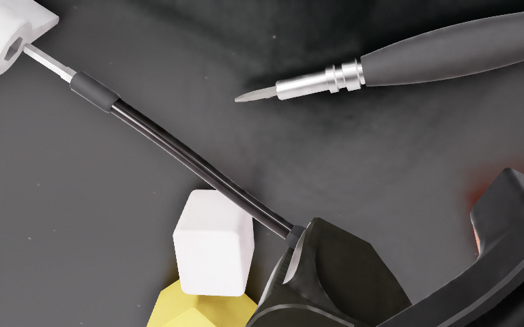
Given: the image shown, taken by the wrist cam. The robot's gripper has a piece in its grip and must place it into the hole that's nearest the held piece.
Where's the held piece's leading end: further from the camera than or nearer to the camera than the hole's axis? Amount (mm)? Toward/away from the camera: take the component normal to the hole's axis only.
Further, 0.8 mm
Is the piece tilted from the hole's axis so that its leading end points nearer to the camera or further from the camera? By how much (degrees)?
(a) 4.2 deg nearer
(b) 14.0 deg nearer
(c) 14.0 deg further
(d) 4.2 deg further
c
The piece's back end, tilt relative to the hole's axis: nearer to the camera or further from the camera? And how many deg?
Nearer, 14.0 deg
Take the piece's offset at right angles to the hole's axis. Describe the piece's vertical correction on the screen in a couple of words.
Move it down
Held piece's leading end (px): (25, 46)
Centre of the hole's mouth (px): (13, 49)
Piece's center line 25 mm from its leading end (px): (87, 88)
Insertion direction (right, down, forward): [-0.83, -0.53, -0.18]
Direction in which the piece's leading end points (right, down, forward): [-0.83, -0.55, 0.06]
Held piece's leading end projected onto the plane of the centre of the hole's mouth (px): (18, 42)
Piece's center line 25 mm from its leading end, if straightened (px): (92, 88)
